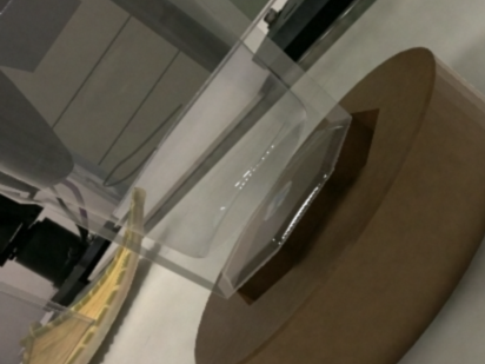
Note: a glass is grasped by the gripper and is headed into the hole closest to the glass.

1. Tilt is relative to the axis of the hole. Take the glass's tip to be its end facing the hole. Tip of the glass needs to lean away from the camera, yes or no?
Yes

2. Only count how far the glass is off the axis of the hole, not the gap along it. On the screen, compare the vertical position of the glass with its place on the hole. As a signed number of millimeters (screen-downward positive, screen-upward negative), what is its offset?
+3.1 mm

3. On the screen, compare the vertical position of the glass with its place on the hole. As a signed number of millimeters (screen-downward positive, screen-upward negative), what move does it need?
-3.1 mm
